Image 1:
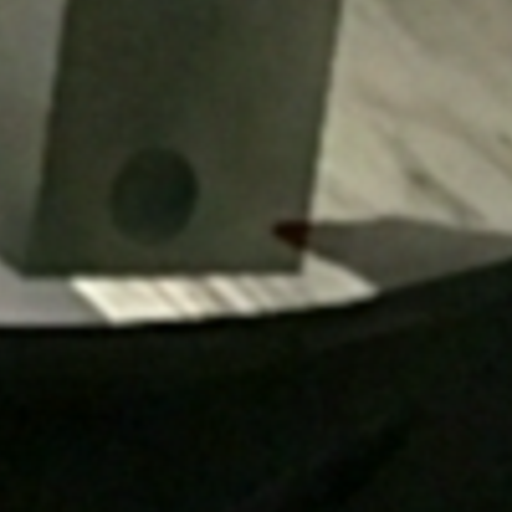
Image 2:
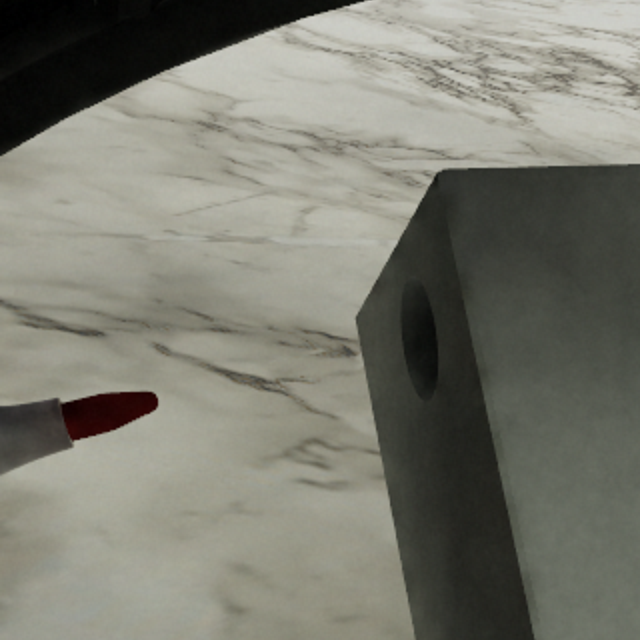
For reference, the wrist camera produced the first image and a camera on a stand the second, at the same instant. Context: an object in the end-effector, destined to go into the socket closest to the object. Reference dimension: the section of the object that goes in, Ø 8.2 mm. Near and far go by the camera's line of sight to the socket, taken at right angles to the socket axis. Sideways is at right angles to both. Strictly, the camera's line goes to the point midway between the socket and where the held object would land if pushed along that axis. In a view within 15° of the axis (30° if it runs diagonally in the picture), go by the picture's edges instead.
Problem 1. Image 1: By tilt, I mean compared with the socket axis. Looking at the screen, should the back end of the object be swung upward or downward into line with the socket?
downward
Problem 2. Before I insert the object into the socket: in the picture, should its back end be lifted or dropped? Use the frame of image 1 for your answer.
Dropped
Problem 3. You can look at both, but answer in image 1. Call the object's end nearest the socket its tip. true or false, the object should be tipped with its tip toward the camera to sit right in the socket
false
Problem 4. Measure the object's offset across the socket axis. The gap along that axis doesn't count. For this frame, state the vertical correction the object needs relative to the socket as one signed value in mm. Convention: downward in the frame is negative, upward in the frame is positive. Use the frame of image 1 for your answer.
-3 mm
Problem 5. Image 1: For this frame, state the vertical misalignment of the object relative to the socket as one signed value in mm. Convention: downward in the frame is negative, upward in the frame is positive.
+3 mm
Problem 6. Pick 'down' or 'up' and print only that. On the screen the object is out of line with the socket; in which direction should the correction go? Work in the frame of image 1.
down
